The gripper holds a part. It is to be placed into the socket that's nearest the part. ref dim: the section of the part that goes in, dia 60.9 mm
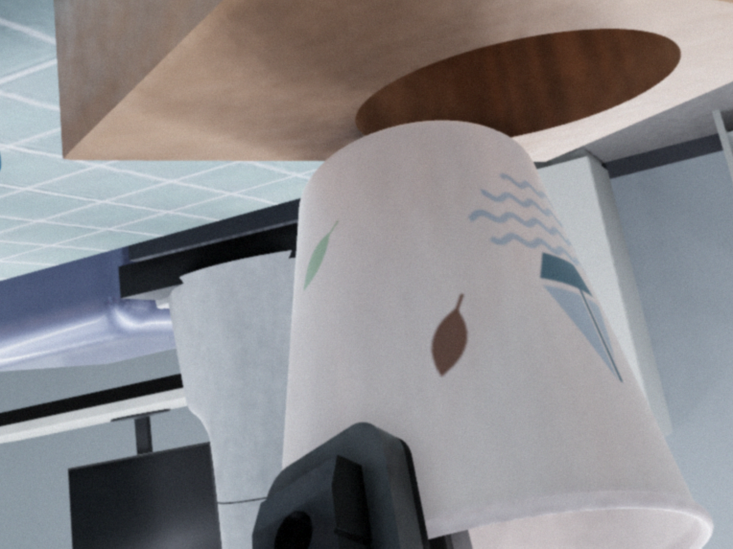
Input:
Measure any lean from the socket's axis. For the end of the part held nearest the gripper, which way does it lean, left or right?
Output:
right

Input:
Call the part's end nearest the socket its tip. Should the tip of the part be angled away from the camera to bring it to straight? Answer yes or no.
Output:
no

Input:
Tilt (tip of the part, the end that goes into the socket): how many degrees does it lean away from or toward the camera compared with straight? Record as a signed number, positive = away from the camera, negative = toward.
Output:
22°

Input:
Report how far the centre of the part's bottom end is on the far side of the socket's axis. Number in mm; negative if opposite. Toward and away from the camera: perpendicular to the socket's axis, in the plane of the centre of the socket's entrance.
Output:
17.6

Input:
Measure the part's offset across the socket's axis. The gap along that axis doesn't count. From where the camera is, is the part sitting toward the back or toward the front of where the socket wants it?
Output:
back

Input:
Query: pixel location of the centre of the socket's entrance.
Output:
[517, 95]

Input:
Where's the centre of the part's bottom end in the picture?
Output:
[417, 190]

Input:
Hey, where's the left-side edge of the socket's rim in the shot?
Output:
[357, 128]

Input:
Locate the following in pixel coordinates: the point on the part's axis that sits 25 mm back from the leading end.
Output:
[437, 293]

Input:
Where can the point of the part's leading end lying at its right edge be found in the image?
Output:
[531, 165]

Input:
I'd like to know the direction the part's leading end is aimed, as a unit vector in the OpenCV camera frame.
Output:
[-0.17, -0.75, 0.65]

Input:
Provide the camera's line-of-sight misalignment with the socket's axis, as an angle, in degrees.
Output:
74

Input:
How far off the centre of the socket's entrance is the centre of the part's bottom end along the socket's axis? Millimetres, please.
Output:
11.5 mm

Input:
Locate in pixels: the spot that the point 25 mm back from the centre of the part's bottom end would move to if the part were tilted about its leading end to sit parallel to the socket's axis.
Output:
[439, 306]

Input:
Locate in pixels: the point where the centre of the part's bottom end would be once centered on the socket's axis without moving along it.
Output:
[529, 150]

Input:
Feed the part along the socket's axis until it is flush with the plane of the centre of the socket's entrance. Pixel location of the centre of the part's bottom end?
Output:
[408, 140]
